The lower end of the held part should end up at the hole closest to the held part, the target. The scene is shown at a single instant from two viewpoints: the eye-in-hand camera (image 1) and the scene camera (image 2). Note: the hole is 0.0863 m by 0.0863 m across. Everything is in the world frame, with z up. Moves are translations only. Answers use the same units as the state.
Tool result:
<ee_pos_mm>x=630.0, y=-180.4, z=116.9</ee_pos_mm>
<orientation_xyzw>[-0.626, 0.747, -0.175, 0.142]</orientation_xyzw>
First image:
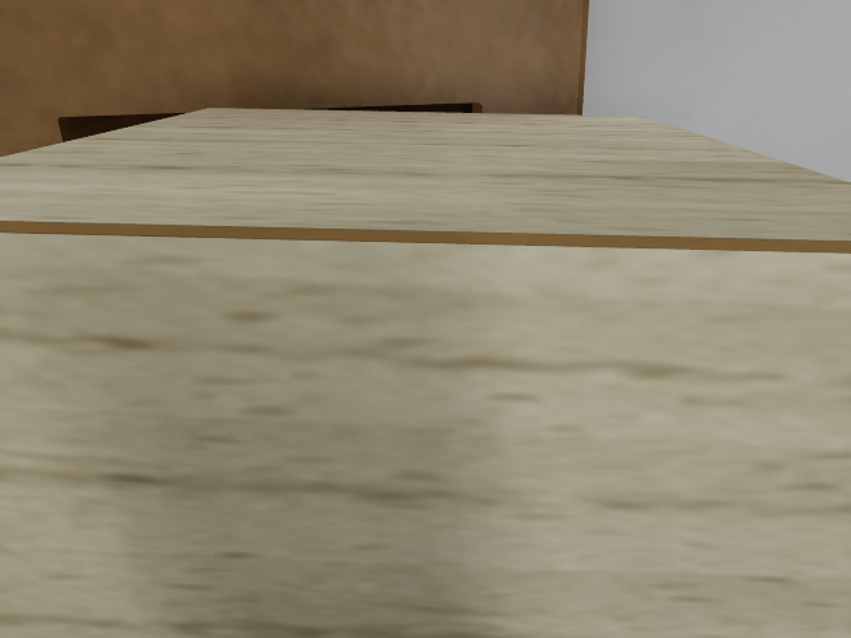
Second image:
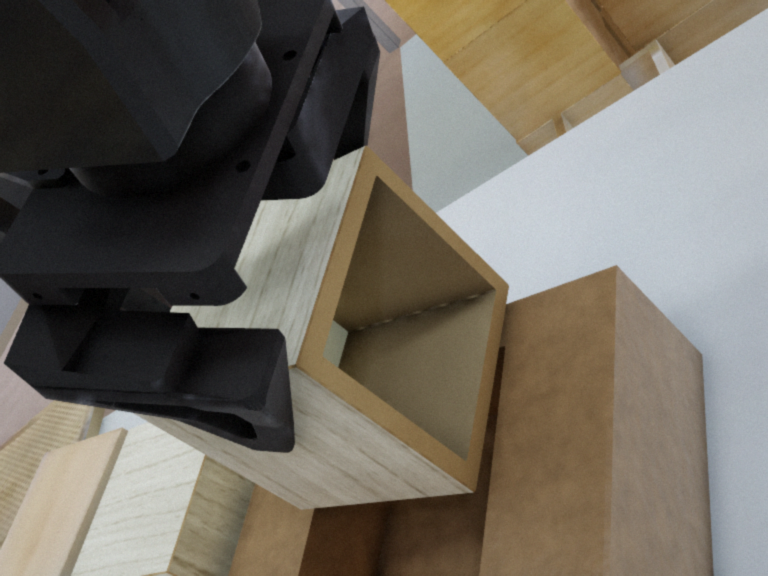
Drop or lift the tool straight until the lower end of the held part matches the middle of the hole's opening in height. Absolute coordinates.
x=630.0, y=-180.4, z=113.2
